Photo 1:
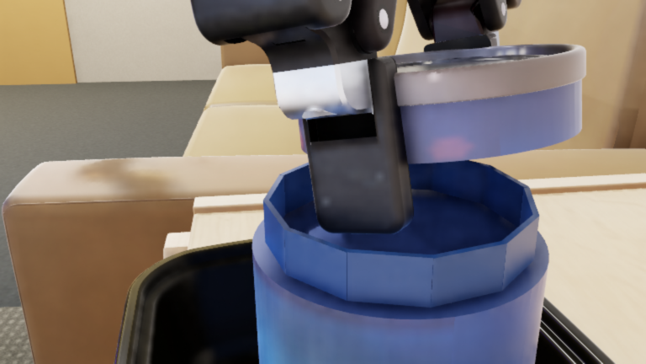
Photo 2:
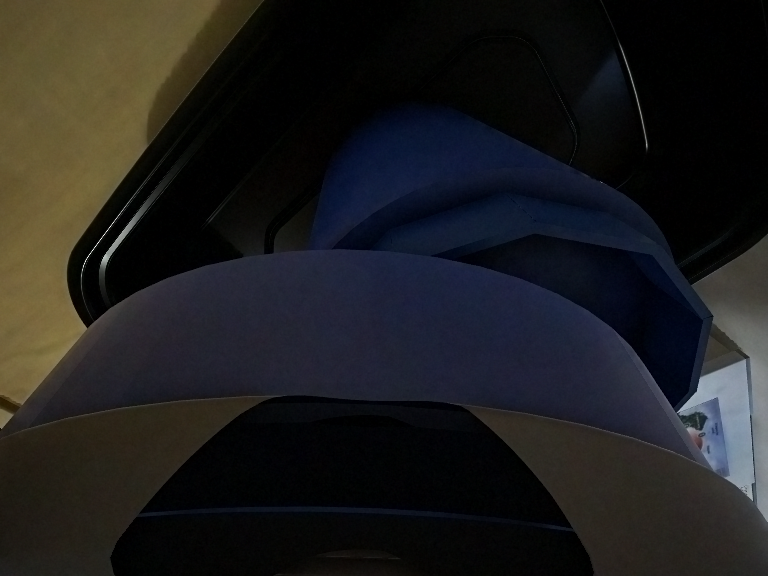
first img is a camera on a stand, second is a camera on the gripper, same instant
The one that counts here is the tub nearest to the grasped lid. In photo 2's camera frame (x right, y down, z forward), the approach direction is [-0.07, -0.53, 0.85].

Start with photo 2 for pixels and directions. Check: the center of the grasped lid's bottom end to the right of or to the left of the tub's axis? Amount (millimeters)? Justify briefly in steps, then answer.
Leading end at (362, 465), tub at (502, 410)
Gap along the axis ≈ 8.8 mm
Pushed straight on, it lands at (361, 414)
Its miss has a component of 138.4 px to the left
Scale that way ≈ 6.16 px/mm
Offset = 138.4 / 6.16 = 22.5 mm
=> Left, 22.5 mm
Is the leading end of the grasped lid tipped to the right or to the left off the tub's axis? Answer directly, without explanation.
Right
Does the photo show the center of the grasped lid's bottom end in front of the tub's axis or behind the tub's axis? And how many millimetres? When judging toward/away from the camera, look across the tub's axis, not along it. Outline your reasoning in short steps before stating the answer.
Photo 2: leading end at (362, 465), tub at (502, 410)
Photo 1: leading end at (435, 133), tub at (399, 192)
Let g be the gap along the axis, d the offset away from photo 2's camera, and s the offset to the right in photo 2
s ≈ -22.5 mm
In photo 2 it looks 0.8 mm out along the axis: 0.81 g + 0.57 d + 0.12 s = 0.8
In photo 1 it looks 9.1 mm across the axis (right is positive): -0.99 d - 0.13 s = 9.1
Solving: g = 8.7 mm, d = -6.2 mm
=> In front, 6.2 mm
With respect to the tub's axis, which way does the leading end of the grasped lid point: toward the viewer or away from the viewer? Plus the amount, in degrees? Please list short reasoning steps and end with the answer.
Leading end at (362, 465)
10 mm back along its center line: (358, 551)
If it were straight, that would be at (364, 546)
The difference has a component of 5.6 px away from the viewer
At about 4.33 px/mm, that's 5.6 / 4.33 = 1.3 mm
Its tail end leans asin(1.3 / 10) = 7° that way, so its leading end points toward the viewer
=> Toward, 7°
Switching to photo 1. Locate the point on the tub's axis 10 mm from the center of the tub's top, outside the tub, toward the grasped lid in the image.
(400, 154)
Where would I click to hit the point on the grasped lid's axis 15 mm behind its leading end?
(432, 77)
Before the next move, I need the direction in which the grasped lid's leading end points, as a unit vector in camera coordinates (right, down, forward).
[0.10, 0.97, 0.24]
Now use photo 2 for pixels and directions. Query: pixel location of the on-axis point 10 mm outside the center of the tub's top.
(527, 467)
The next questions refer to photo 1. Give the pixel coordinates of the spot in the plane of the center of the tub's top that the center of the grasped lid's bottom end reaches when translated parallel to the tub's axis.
(433, 163)
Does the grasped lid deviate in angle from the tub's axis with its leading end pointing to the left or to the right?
Right
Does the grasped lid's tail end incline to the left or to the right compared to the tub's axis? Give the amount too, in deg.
Left, 7°
